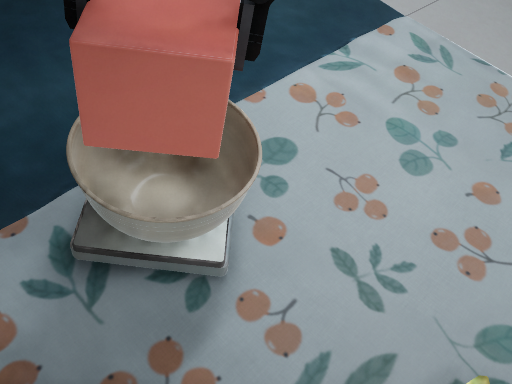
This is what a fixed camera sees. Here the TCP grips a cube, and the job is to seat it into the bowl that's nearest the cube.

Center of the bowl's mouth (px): (167, 142)
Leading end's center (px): (163, 107)
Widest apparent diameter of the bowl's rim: 187 px
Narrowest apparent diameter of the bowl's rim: 134 px
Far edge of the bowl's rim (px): (167, 82)
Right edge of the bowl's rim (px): (258, 145)
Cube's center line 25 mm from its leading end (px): (164, 73)
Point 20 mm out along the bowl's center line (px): (167, 118)
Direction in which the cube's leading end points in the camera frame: [-0.17, 0.61, 0.78]
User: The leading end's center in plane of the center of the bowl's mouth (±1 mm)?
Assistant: No
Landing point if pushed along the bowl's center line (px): (163, 136)
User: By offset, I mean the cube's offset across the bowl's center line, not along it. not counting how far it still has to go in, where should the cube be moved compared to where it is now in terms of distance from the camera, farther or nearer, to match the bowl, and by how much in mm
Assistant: nearer, 6 mm
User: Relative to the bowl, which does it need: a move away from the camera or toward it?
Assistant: toward
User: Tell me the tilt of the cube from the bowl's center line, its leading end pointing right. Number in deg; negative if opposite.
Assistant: -1
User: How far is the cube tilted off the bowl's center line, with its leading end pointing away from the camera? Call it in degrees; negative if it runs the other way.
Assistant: 1
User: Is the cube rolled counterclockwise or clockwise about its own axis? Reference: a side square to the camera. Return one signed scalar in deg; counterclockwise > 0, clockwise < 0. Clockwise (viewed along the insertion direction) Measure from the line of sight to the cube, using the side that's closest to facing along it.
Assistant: -8
